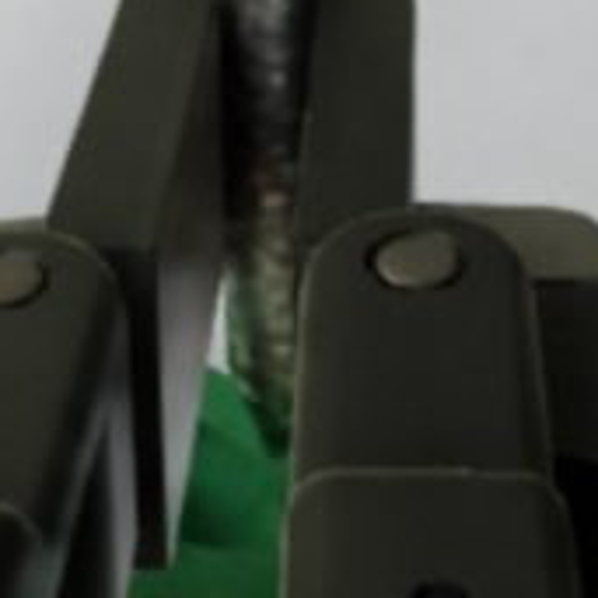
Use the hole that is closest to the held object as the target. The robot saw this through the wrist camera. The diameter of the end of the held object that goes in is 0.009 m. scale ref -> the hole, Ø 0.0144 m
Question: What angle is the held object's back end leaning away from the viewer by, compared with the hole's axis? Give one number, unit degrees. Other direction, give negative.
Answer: -10
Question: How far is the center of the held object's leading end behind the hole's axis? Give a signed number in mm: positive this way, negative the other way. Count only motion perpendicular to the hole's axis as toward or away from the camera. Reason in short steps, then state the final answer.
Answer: Leading end at (276, 455), hole at (188, 476)
Gap along the axis ≈ 1.1 mm
Pushed straight in, it lands at (270, 467)
Its miss has a component of 48.1 px away from the viewer
Scale that way ≈ 7.75 px/mm
Offset = 48.1 / 7.75 = 6.2 mm
So: 6.2
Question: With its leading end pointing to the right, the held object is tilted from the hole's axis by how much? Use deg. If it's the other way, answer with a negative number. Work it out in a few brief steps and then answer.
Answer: Leading end at (276, 455)
30 mm back along its center line: (274, 92)
If it were straight, that would be at (455, 117)
The difference has a component of 170.4 px to the left
At about 13.74 px/mm, that's 170.4 / 13.74 = 12.4 mm
Its back end leans asin(12.4 / 30) = 24° that way, so its leading end points to the right
So: 24
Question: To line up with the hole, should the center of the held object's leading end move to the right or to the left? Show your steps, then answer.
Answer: Leading end at (276, 455), hole at (188, 476)
Gap along the axis ≈ 1.1 mm
Pushed straight in, it lands at (270, 467)
Its miss has a component of 68.4 px to the right
Scale that way ≈ 13.56 px/mm
Offset = 68.4 / 13.56 = 5.0 mm
So: left
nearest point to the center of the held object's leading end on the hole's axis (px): (195, 463)
